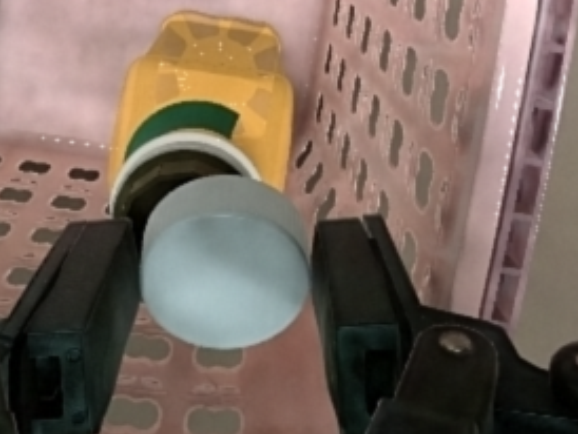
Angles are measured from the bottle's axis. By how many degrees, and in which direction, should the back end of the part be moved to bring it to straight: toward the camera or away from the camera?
13°, toward the camera

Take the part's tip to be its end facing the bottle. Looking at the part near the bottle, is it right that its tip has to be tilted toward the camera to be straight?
No

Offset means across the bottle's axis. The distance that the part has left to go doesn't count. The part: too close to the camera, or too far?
Too close

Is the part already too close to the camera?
Yes

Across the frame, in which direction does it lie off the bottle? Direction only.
right

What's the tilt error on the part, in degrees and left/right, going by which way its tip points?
3° left

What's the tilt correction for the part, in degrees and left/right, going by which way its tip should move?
3° right

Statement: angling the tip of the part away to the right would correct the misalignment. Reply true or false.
true
